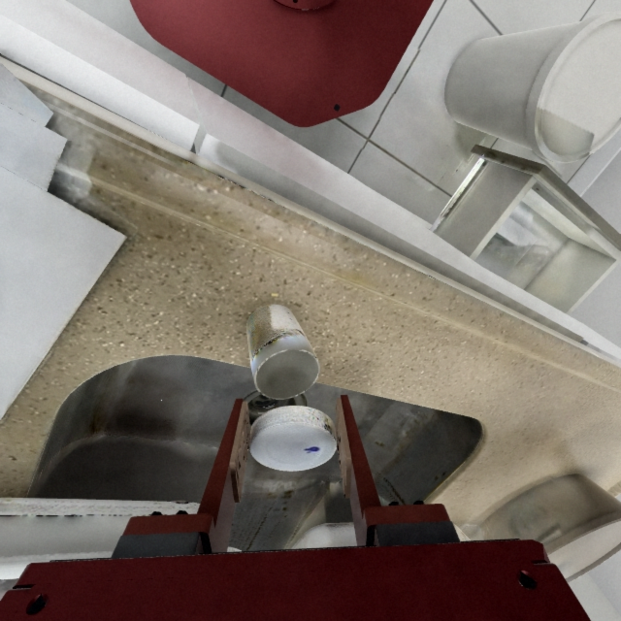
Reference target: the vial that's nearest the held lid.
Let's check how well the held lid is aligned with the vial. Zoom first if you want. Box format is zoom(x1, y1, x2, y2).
zoom(180, 320, 360, 500)
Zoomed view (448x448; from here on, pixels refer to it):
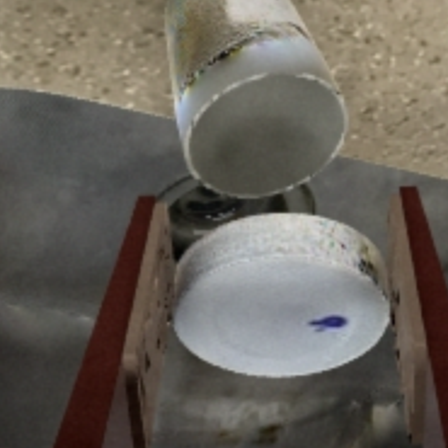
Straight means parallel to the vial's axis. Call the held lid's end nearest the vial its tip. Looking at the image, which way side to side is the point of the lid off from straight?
Right
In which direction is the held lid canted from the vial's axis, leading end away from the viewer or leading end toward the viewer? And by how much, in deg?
Toward, 1°
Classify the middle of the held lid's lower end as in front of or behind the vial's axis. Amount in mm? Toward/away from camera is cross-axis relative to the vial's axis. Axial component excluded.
Behind, 5.3 mm
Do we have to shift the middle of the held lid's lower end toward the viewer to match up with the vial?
Yes
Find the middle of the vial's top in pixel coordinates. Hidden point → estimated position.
(268, 138)
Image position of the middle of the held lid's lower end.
(281, 277)
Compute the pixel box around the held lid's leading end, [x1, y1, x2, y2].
[175, 211, 385, 335]
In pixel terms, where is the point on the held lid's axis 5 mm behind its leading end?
(281, 299)
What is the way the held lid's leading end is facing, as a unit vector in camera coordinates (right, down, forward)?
[-0.04, -0.61, 0.79]
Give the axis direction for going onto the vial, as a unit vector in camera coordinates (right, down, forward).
[-0.28, -0.55, 0.79]
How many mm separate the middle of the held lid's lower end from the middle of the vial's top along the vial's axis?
33.0 mm
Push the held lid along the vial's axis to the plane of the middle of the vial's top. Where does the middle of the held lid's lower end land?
(247, 162)
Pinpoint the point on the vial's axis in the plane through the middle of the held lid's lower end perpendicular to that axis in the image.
(306, 251)
